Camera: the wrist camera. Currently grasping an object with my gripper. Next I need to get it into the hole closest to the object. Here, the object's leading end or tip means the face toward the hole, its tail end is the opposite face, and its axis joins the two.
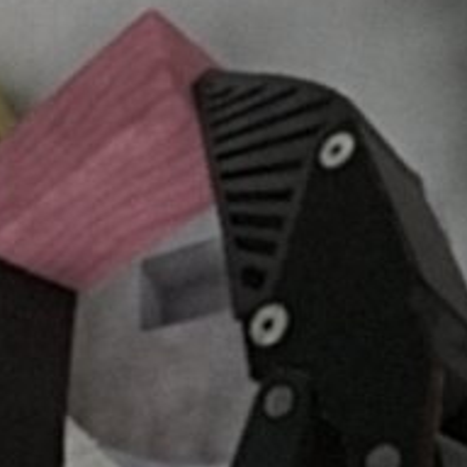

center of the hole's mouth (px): (231, 267)
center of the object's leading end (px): (159, 188)
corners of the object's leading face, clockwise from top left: (74, 201), (237, 76), (273, 169), (82, 296)
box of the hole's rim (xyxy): [139, 202, 339, 333]
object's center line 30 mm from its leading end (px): (74, 136)
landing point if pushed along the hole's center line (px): (220, 307)
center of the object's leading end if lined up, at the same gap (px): (176, 149)
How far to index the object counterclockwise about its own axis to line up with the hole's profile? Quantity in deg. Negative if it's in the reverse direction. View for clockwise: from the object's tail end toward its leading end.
0
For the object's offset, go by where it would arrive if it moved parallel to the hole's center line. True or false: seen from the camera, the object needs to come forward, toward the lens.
False
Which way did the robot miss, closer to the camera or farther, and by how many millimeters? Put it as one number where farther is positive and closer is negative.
-14.7 mm
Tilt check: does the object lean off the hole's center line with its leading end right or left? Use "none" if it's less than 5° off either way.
right
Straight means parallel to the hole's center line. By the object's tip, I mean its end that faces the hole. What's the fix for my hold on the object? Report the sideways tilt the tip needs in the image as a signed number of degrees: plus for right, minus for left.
-24°
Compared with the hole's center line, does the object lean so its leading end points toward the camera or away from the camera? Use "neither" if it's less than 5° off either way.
away
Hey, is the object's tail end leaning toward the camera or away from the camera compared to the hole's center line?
toward
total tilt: 26°
